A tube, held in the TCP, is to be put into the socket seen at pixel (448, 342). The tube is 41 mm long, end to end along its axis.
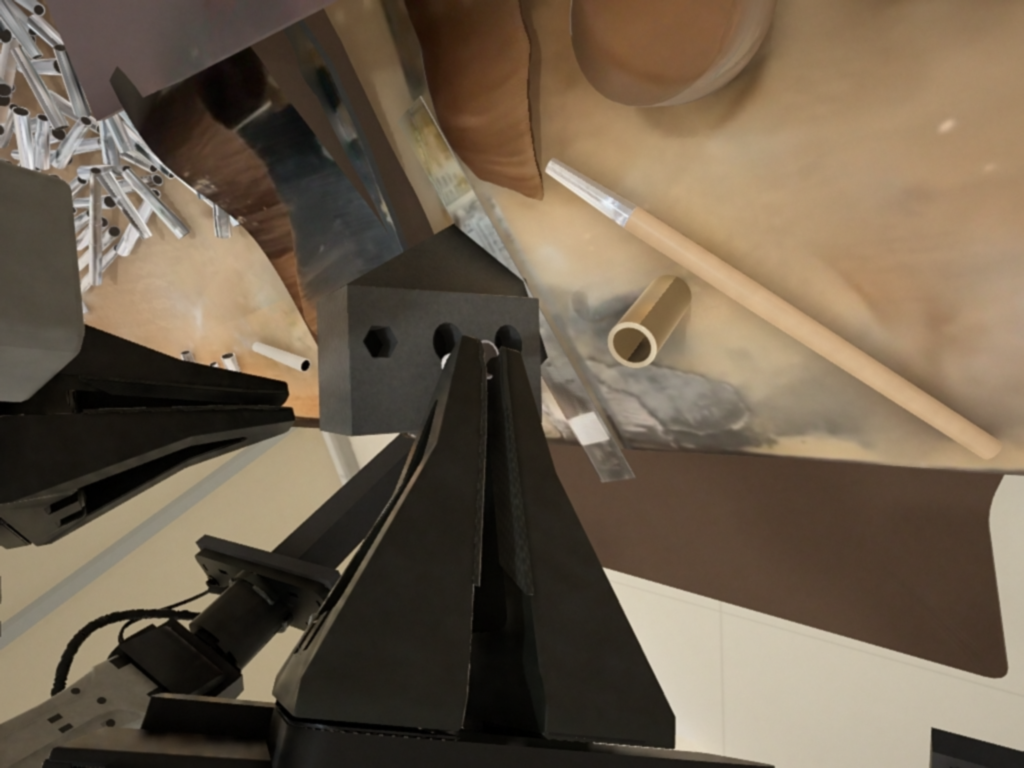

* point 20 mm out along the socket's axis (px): (480, 337)

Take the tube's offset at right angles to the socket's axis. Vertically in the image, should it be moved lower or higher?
Higher

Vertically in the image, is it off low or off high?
Low
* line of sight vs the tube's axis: 11.7 degrees
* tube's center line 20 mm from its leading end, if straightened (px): (483, 361)
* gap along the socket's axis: 9 mm
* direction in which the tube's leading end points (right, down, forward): [-0.30, 0.00, 0.95]

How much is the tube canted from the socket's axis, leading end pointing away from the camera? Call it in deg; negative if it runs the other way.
14.6

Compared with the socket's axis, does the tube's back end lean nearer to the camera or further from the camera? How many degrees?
nearer, 14.6 degrees
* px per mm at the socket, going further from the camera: 2.9
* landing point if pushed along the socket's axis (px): (436, 366)

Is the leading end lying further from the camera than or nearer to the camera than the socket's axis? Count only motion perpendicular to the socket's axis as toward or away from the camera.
nearer

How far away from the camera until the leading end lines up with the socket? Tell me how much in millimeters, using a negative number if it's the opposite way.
5
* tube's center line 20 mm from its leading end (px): (465, 362)
